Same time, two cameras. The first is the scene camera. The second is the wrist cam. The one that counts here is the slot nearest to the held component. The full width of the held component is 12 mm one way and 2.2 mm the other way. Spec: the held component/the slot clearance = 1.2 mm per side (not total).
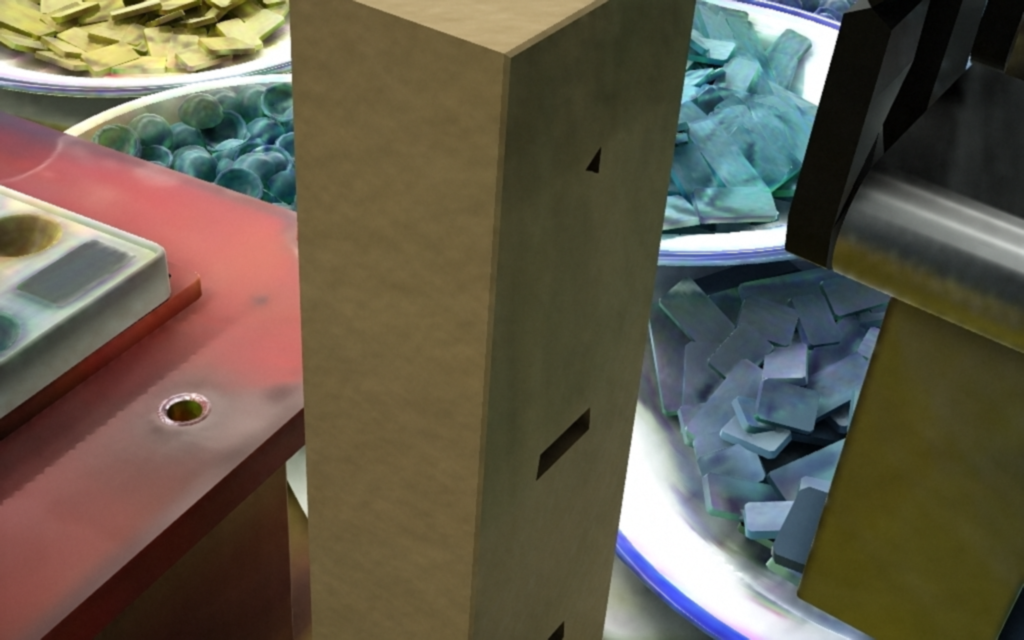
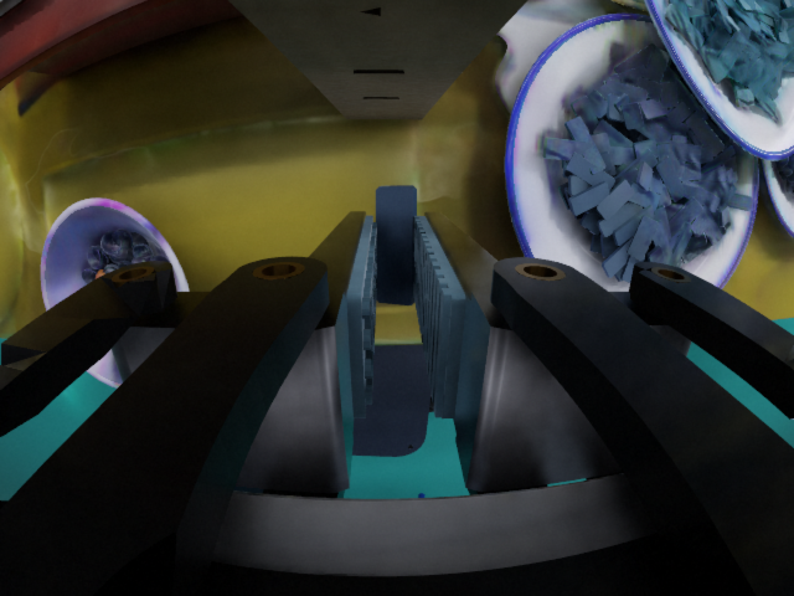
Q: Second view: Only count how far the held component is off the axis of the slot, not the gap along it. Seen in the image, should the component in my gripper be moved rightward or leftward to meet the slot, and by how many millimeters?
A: Leftward, 5.0 mm
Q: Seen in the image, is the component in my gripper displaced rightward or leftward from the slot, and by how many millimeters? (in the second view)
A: Rightward, 5.0 mm
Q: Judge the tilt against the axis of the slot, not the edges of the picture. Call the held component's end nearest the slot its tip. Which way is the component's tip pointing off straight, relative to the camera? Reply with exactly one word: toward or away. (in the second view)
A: away
